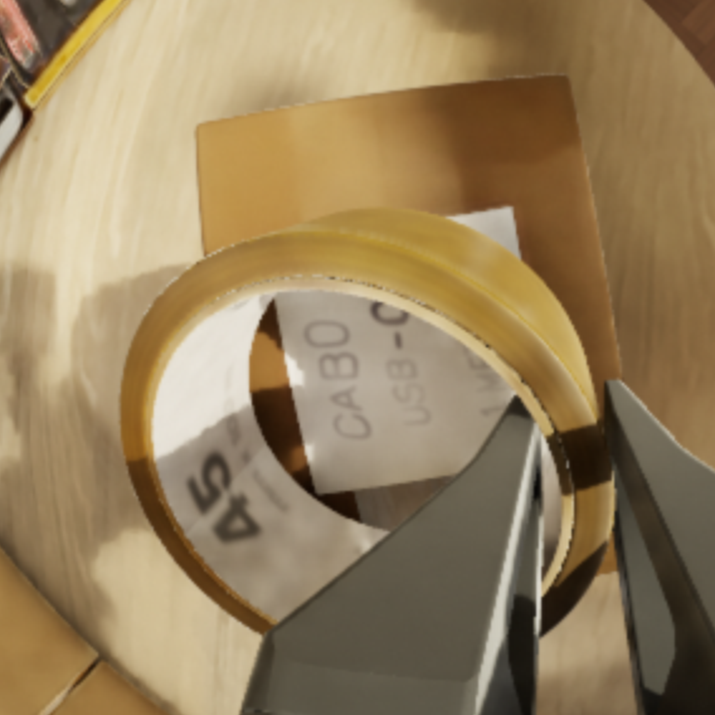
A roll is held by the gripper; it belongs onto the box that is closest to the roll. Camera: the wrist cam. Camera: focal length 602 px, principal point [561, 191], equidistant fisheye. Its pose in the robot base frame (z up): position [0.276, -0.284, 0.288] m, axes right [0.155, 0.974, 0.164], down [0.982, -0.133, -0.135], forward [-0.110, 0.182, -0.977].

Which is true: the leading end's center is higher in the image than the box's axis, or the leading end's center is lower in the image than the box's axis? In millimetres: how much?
lower, 6.5 mm

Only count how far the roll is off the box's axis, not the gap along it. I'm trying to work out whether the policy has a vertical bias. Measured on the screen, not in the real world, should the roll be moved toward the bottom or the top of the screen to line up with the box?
Top

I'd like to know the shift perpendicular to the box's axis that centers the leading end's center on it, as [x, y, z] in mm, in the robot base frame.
[-5.9, 4.4, 0.0]

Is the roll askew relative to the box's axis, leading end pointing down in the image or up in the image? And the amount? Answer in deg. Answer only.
up, 11°

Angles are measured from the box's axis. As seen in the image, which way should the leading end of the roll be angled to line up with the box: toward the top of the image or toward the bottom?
bottom

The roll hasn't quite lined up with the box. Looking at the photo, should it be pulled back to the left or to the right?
It should be pulled back to the right.

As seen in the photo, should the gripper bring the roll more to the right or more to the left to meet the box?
It should bring it more to the right.

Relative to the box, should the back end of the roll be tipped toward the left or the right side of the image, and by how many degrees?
Toward the right side, 7 degrees

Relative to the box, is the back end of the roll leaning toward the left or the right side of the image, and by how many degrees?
Toward the left side, 7 degrees

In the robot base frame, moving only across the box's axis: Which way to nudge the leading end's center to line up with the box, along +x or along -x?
-x

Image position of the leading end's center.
[393, 404]

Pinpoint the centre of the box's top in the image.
[412, 367]

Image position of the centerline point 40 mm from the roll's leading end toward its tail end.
[345, 490]

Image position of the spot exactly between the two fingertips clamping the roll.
[571, 406]

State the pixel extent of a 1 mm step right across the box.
3.8

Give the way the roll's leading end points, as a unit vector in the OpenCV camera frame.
[-0.04, -0.06, 1.00]

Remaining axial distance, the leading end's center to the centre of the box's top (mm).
Can't tell exactly from nearly end-on: about 11 to 29 mm. A look from the side would settle it.

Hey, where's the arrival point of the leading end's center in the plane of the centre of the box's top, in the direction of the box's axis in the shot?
[399, 391]

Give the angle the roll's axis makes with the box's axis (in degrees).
13°
